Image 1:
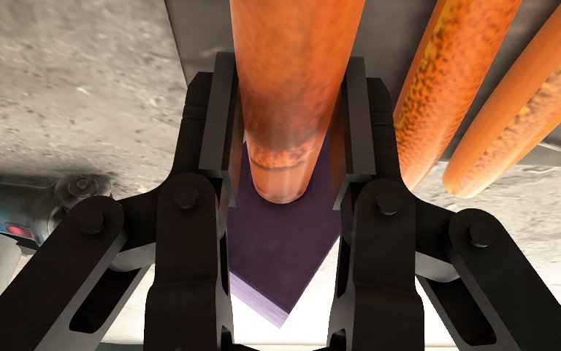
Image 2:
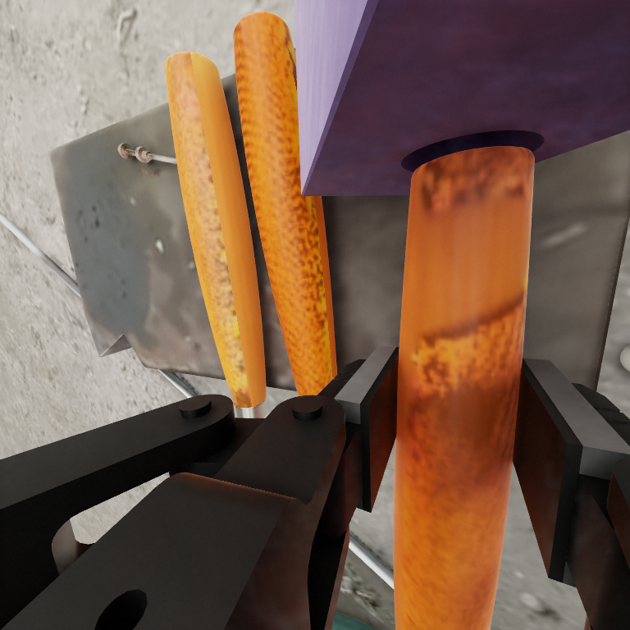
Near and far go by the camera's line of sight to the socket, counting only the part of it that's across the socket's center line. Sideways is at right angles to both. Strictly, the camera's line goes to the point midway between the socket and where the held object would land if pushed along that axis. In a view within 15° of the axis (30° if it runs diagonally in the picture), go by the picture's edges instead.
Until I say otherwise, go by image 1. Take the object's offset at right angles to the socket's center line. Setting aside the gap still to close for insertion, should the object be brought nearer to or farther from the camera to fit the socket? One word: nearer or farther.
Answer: farther

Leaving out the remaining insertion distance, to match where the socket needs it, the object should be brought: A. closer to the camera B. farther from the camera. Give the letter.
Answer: B
